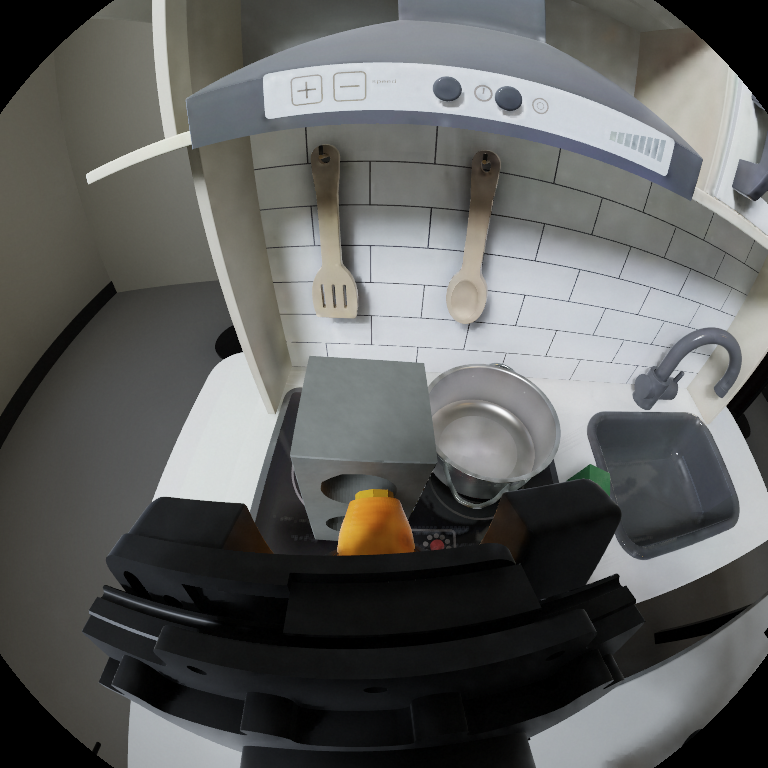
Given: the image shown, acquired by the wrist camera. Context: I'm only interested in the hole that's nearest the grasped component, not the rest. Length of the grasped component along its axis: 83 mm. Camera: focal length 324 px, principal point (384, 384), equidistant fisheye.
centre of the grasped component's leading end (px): (374, 493)
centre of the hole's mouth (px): (358, 490)
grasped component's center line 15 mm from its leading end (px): (375, 523)
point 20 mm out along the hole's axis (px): (357, 528)
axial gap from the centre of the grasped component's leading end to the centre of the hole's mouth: 1.7 mm
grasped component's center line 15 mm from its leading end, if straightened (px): (374, 521)
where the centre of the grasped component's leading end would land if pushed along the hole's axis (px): (374, 490)
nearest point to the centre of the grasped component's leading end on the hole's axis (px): (358, 493)

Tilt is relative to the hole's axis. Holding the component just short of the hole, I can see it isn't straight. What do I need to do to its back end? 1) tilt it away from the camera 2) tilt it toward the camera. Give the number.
2

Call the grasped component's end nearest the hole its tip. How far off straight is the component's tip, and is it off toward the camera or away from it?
8°, toward the camera

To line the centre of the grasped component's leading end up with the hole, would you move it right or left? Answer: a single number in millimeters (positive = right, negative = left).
-7.9
